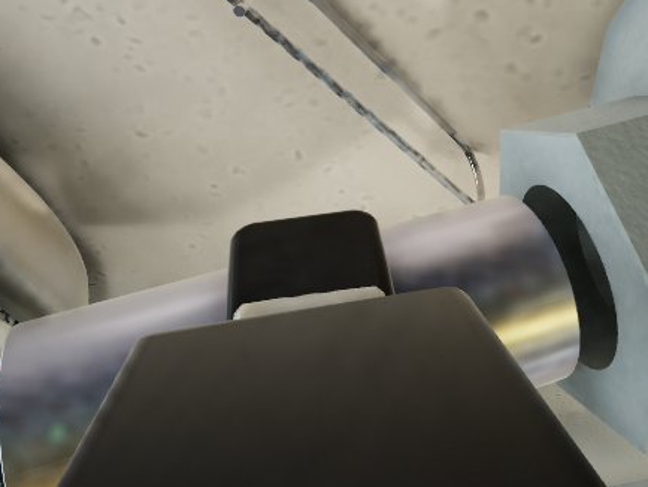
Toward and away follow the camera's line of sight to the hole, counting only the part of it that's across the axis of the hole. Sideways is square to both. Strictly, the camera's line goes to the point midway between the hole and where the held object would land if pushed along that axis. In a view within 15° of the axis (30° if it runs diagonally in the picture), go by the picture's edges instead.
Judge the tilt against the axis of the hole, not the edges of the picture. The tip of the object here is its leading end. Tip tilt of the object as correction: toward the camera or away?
As correction, the tip should be tilted 3° toward the camera.
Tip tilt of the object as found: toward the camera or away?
As found, the tip is tilted 3° away from the camera.
